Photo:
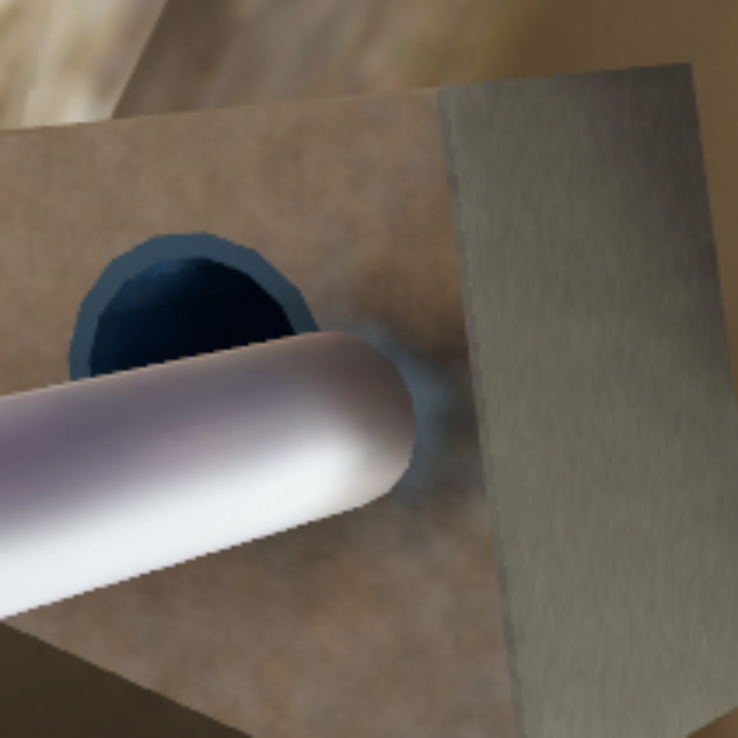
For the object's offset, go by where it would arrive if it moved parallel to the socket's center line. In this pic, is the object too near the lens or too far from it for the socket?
Too near
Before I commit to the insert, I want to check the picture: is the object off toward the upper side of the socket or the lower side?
It's off toward the lower side in the picture.
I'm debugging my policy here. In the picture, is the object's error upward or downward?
Downward
